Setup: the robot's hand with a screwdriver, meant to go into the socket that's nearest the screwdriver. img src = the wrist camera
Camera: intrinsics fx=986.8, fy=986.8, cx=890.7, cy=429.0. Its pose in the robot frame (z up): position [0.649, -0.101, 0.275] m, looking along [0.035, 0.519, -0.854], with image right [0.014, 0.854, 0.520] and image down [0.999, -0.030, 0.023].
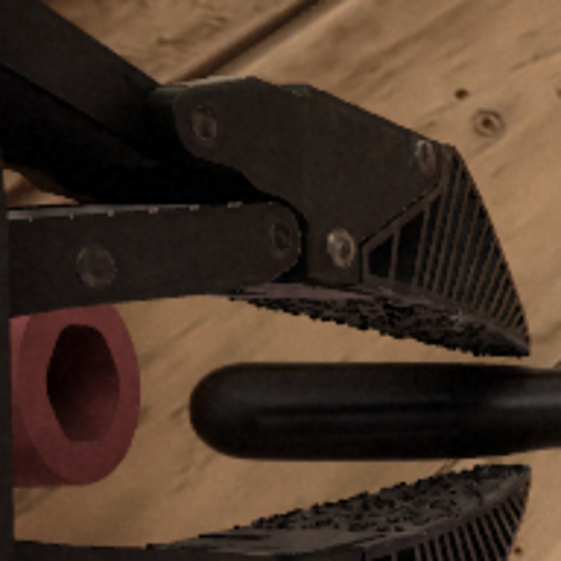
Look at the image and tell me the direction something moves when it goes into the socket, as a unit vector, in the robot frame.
[0.00, -0.94, -0.35]

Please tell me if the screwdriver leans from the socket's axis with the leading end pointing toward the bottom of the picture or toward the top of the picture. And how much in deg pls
0.6° up

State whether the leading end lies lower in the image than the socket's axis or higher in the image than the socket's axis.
lower

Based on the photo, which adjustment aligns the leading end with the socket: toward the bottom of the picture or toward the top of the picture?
up

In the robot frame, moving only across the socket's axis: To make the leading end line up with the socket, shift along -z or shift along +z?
+z

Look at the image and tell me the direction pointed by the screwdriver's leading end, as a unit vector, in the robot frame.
[-0.01, -0.94, -0.33]

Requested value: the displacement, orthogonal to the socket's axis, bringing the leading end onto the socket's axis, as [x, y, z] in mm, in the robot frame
[-4.9, -2.9, 7.7]

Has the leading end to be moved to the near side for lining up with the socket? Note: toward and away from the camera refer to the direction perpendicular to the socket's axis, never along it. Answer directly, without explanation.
yes

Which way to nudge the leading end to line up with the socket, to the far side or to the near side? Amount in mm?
8.2 mm to the near side

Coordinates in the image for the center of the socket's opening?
[85, 384]

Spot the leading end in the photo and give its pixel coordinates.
[194, 410]

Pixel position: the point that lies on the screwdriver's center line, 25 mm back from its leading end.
[338, 409]

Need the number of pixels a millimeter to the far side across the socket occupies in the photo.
3.4

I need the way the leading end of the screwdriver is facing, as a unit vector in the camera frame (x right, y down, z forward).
[-0.98, 0.01, -0.20]

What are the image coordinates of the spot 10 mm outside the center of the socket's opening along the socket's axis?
[148, 383]

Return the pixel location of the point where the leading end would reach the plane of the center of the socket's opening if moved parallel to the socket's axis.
[113, 411]
